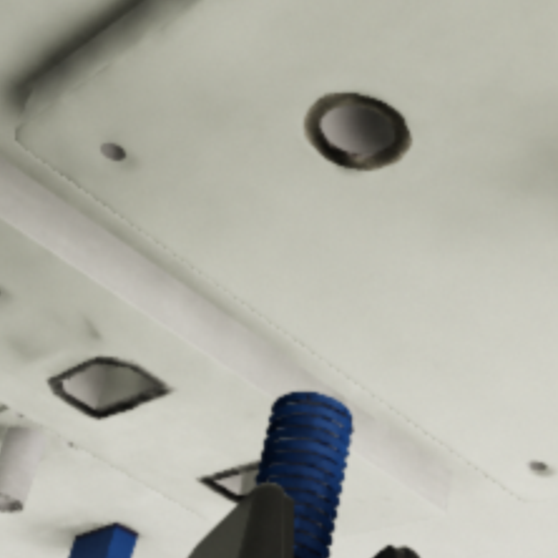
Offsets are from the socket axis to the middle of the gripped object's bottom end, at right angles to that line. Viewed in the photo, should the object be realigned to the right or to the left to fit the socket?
Left

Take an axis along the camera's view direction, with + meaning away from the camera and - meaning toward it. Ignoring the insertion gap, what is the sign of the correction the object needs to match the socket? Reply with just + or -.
+

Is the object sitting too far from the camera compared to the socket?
No

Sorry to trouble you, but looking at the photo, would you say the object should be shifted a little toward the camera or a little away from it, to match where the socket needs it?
away
